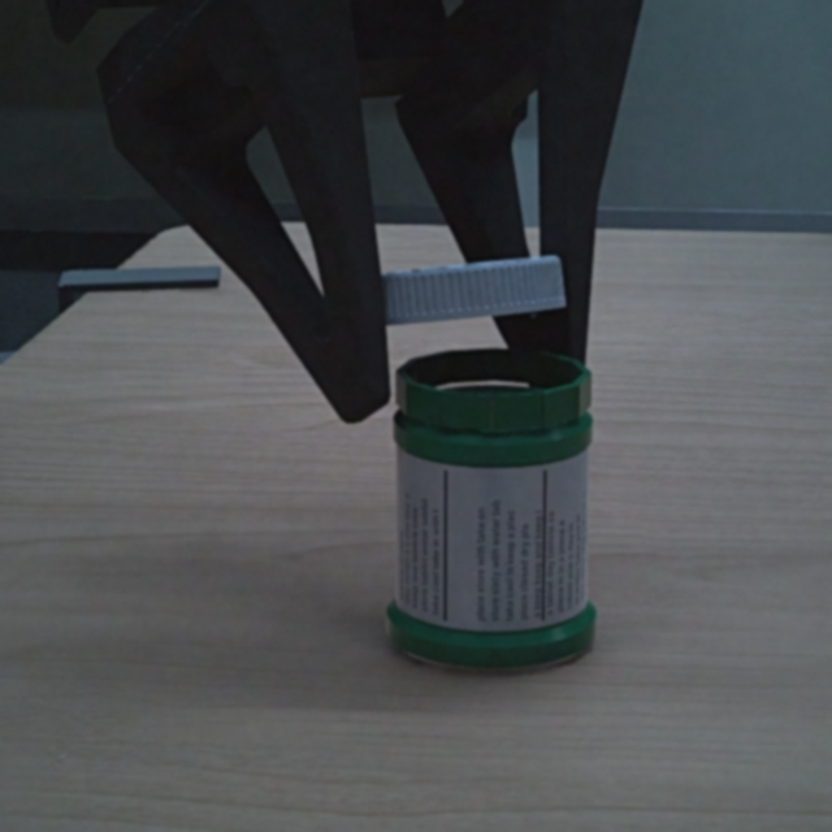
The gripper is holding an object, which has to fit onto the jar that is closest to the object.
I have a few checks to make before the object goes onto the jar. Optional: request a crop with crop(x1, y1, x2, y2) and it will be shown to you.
crop(220, 80, 680, 540)
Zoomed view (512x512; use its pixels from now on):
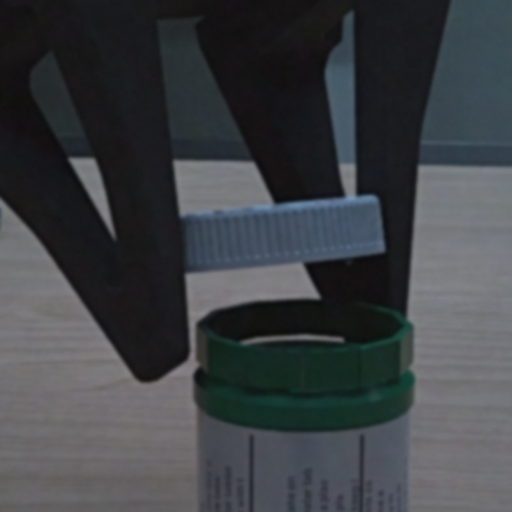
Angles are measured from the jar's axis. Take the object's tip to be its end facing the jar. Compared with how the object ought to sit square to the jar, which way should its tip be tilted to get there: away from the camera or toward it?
Away from the camera
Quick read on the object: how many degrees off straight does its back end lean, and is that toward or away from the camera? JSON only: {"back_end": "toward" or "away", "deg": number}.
{"back_end": "away", "deg": 12}
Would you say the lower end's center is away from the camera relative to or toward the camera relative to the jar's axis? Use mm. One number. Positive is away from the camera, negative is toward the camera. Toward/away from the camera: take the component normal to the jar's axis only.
11
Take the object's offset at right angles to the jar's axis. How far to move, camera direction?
11 mm toward the camera.
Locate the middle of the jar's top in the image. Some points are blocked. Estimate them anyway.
[304, 323]
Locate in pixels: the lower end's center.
[261, 263]
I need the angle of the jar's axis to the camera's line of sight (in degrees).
76°
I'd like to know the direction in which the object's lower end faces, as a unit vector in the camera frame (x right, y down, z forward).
[0.10, 0.99, 0.06]
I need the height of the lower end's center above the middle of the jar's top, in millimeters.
7 mm
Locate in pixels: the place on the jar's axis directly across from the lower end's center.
[304, 278]
